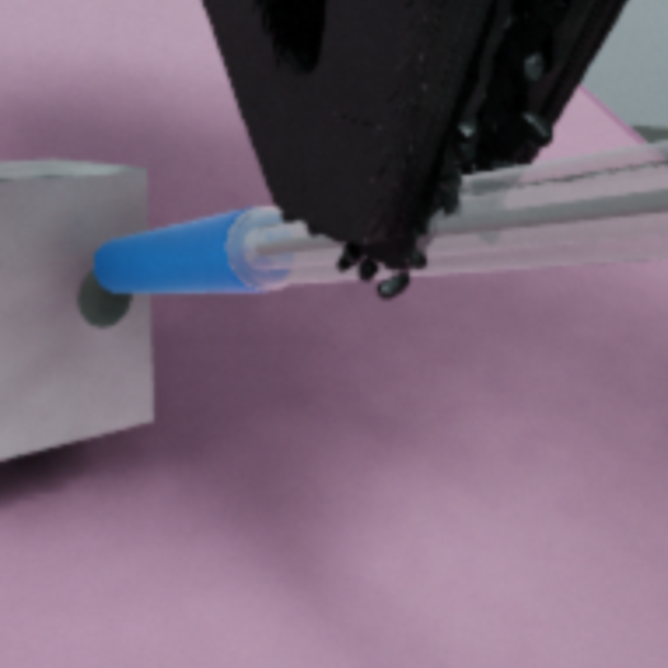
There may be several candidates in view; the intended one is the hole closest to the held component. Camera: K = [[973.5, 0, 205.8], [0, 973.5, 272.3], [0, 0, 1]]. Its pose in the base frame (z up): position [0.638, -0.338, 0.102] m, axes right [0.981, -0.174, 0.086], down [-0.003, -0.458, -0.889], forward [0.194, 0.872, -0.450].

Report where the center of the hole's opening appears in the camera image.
[105, 296]
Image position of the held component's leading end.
[116, 266]
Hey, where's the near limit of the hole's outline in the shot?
[78, 289]
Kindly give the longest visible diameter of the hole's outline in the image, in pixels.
64 px
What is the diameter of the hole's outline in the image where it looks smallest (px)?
53 px
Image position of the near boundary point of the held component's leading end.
[91, 260]
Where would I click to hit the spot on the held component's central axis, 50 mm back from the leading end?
[307, 243]
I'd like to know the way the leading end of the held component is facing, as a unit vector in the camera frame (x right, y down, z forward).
[-0.46, 0.04, 0.89]
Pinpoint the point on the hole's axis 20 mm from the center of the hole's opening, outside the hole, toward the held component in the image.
[185, 320]
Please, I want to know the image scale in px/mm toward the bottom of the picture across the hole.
6.8
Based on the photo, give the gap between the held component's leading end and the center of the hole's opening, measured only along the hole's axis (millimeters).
2 mm
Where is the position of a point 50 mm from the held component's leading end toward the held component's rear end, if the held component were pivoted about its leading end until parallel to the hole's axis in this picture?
[372, 330]
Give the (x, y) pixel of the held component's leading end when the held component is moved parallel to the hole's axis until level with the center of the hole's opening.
[108, 264]
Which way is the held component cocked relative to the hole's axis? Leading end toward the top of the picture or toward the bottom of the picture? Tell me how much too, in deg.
down, 7.5 degrees
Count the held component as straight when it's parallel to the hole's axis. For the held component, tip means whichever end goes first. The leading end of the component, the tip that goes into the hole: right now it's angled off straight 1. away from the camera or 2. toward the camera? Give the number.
1
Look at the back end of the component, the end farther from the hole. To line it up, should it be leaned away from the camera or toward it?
Away
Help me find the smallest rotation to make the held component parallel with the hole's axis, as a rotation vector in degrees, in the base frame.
[10, 8, 8]
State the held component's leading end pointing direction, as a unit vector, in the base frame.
[-0.28, 0.84, -0.47]
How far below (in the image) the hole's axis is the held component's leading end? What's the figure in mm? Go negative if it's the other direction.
-5
